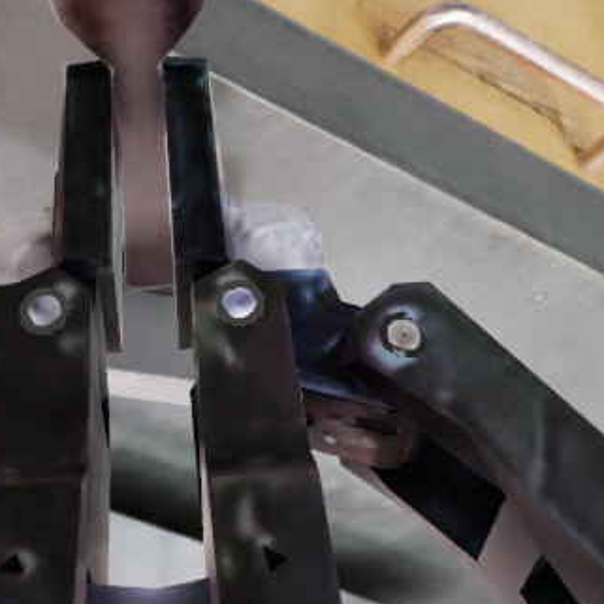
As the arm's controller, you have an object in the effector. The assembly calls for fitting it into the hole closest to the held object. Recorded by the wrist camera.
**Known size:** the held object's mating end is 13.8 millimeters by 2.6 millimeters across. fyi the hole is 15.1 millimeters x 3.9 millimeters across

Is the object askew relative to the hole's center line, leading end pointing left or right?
right

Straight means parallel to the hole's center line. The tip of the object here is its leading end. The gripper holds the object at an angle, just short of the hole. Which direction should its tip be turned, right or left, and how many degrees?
Left, 5 degrees

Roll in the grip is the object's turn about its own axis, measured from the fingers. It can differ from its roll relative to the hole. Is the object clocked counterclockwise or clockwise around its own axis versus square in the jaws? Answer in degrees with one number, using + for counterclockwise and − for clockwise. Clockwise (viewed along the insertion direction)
2

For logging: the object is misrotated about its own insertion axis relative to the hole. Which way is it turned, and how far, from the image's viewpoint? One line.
counterclockwise 12 degrees

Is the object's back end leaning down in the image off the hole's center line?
no

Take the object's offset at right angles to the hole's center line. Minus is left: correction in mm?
-2 mm

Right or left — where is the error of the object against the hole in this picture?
Right
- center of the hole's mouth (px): (147, 284)
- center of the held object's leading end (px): (156, 281)
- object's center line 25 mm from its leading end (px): (152, 242)
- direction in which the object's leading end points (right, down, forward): [0.01, 0.51, 0.86]
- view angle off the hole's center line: 13°
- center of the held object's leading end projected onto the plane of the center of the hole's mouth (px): (155, 285)
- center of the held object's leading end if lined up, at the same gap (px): (148, 281)
